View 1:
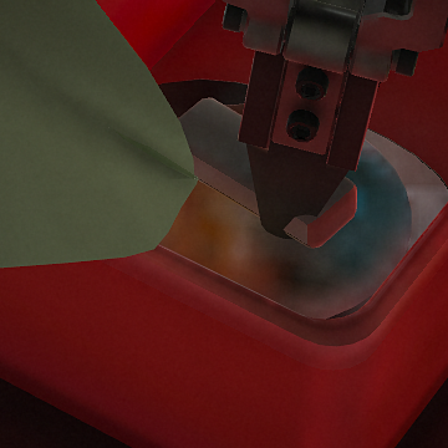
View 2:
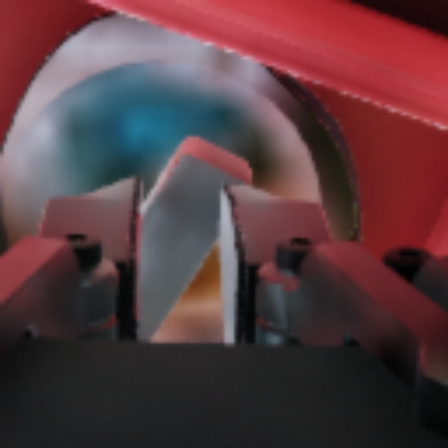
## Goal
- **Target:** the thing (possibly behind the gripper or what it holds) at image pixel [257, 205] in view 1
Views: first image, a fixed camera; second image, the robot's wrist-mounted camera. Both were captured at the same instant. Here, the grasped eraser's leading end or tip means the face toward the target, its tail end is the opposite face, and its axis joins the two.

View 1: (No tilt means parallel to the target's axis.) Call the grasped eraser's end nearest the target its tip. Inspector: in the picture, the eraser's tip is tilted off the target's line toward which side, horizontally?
Right

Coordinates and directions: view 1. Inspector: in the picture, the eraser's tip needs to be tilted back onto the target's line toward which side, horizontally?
Left

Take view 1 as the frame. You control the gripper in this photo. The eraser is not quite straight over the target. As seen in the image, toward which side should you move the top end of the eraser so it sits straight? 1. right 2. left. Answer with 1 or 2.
1
